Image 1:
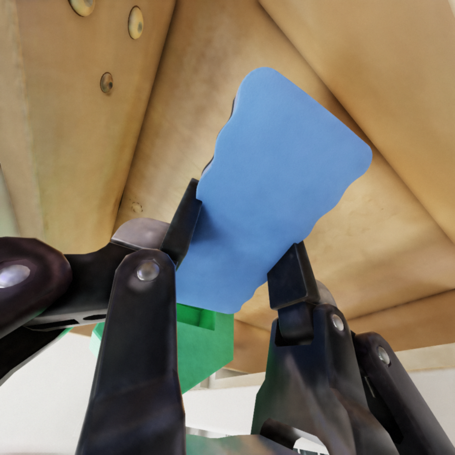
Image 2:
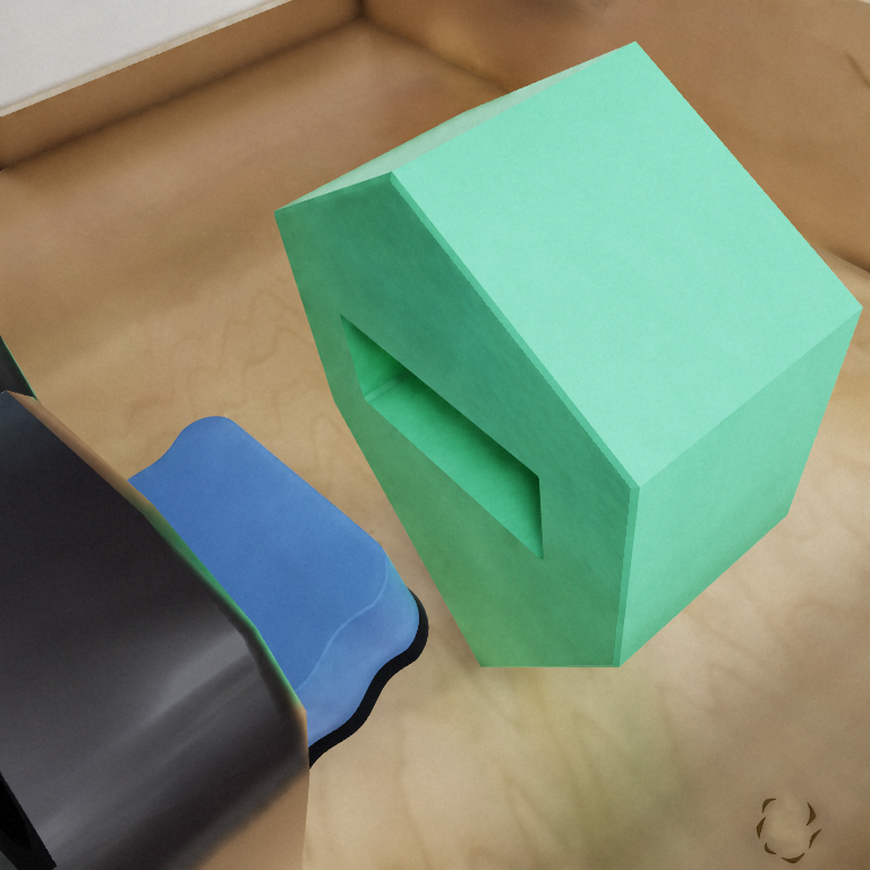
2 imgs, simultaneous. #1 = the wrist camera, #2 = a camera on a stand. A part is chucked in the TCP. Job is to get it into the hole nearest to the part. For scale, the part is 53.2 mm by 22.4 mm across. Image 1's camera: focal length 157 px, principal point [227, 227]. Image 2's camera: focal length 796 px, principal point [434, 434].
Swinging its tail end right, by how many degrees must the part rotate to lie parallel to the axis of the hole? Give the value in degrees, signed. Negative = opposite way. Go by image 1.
+5.1

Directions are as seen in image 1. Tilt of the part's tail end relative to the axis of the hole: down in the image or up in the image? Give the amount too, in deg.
10.5 degrees up

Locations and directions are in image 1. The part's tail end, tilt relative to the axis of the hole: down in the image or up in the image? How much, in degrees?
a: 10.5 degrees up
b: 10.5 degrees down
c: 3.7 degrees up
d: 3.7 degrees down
a

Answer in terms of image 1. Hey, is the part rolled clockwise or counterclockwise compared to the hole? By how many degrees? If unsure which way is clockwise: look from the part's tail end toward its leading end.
0.9 degrees counterclockwise
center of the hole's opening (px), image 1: [184, 304]
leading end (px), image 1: [198, 291]
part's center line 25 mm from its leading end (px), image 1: [214, 266]
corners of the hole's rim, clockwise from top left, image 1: [154, 277], [217, 299], [214, 331], [139, 311]
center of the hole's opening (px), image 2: [436, 431]
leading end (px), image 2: [327, 506]
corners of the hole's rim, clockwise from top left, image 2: [339, 312], [540, 477], [543, 562], [363, 398]
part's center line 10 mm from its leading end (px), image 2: [284, 549]
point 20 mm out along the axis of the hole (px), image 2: [346, 493]
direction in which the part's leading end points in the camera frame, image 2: [0.68, -0.69, 0.25]
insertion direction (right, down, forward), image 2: [0.78, -0.54, 0.33]
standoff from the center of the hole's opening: 24 mm
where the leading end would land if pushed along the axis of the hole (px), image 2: [436, 431]
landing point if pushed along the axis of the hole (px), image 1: [184, 304]

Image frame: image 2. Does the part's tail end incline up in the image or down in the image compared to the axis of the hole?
down

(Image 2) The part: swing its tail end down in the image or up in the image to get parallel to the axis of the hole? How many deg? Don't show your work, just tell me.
10.7 degrees up
